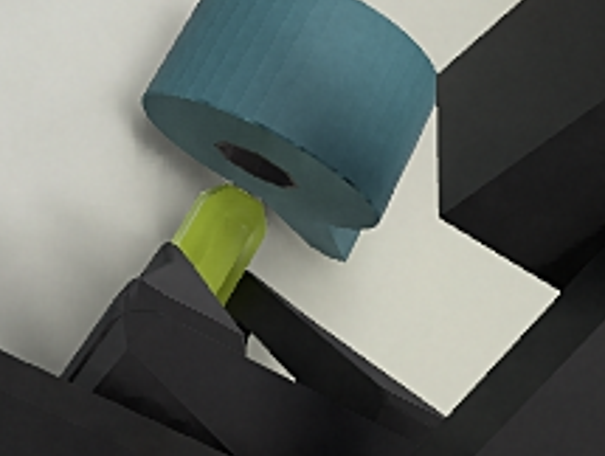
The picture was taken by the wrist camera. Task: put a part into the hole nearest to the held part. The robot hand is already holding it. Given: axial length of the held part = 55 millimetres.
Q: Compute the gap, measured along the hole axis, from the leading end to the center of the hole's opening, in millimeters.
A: 7 mm

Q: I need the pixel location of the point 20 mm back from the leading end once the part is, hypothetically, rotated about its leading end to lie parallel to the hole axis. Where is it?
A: (207, 264)

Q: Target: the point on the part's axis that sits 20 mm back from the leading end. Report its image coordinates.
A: (204, 262)

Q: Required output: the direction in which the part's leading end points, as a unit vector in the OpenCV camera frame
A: [0.51, -0.86, 0.01]

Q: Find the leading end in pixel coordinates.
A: (245, 192)

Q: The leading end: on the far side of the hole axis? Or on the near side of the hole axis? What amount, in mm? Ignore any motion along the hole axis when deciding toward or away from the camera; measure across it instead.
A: Unclear from this view: probably between 2 mm to the near side and 11 mm to the far side. A closer look or another angle would help.

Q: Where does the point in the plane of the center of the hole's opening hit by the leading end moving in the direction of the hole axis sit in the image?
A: (257, 170)

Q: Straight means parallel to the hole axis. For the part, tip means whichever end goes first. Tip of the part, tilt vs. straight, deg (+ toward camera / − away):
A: 14°

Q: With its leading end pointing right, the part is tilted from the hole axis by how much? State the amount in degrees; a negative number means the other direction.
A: 2

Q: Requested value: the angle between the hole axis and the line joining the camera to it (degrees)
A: 77°

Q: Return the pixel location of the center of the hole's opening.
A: (256, 166)
